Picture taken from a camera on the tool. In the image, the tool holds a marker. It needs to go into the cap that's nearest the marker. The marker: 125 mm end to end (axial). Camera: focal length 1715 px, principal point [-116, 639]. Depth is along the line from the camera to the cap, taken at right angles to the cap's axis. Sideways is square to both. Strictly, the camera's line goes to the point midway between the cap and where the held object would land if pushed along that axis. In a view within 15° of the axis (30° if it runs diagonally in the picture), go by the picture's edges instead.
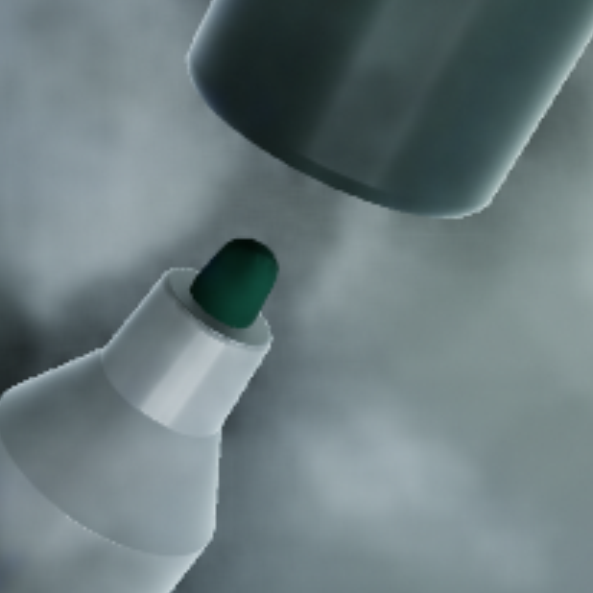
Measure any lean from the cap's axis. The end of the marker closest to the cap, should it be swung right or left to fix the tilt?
It should be swung left.
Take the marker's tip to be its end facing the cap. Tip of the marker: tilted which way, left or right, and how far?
7° to the right
